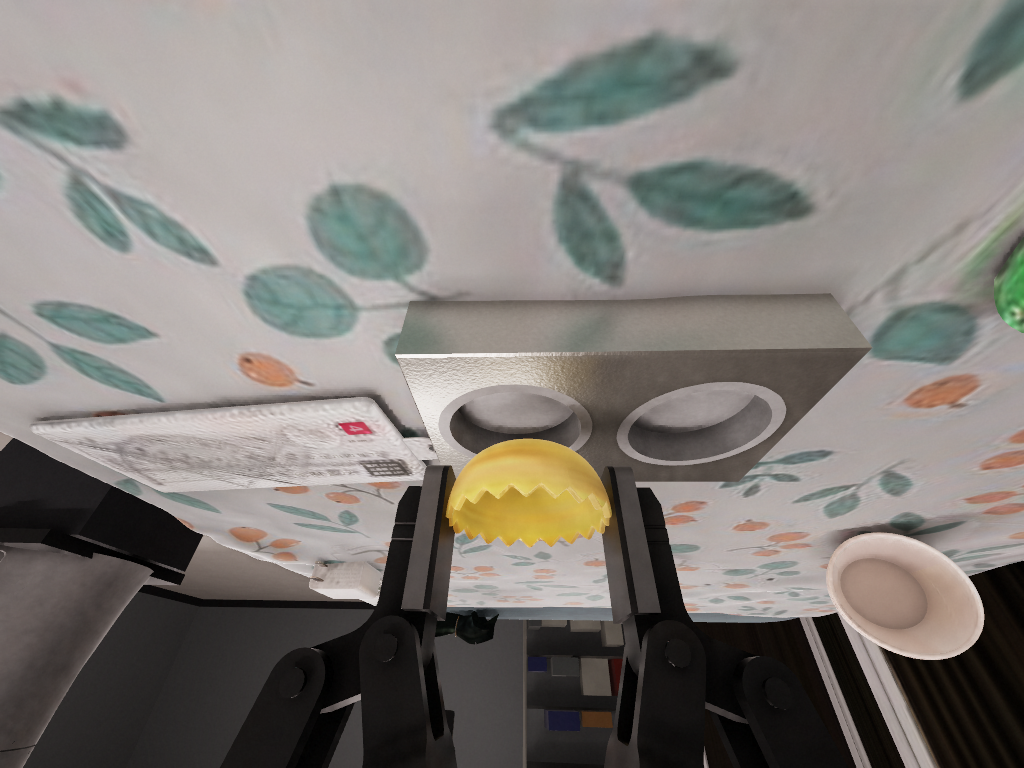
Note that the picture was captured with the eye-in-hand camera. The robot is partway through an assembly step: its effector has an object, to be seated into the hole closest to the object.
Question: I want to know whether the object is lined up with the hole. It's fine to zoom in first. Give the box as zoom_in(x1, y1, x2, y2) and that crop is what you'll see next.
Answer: zoom_in(400, 240, 720, 560)
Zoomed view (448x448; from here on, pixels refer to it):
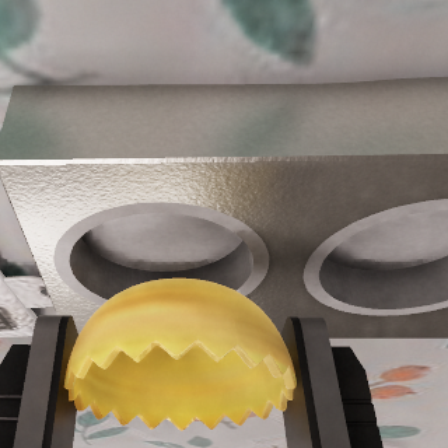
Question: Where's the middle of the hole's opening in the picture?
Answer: [161, 267]
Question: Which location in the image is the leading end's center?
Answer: [178, 304]
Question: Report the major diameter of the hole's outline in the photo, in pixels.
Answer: 184 px
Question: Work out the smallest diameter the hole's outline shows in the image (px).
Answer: 96 px
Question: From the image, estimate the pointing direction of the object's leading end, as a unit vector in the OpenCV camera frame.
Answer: [0.02, -0.79, 0.61]
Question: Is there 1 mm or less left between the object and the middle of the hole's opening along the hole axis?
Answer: no
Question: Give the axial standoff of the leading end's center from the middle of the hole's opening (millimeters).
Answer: 15 mm
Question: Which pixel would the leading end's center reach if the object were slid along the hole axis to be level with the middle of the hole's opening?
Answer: [178, 248]
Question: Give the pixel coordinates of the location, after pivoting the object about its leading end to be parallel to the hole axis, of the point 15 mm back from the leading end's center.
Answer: [179, 368]
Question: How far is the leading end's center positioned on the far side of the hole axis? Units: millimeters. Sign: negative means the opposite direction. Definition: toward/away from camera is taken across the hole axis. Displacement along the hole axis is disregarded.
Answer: -9
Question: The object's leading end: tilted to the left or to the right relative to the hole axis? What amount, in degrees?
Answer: left, 0.2 deg
